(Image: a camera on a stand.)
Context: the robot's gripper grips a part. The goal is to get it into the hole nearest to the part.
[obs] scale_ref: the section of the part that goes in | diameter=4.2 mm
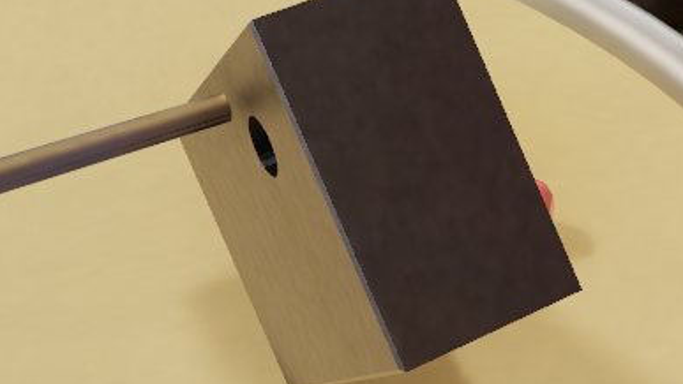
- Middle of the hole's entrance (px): [262, 146]
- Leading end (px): [225, 107]
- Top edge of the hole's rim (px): [250, 115]
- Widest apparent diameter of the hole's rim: 66 px
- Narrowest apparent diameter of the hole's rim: 17 px
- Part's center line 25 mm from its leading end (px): [40, 163]
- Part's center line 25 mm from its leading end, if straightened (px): [42, 174]

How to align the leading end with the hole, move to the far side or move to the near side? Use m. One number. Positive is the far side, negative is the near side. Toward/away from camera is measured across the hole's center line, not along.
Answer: -0.004

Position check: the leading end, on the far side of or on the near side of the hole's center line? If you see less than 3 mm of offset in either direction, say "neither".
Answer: Far side

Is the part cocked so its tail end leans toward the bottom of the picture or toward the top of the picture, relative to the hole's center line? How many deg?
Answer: Up, 3.2°

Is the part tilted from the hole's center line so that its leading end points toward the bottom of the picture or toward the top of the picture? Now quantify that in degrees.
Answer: Down, 3.2°
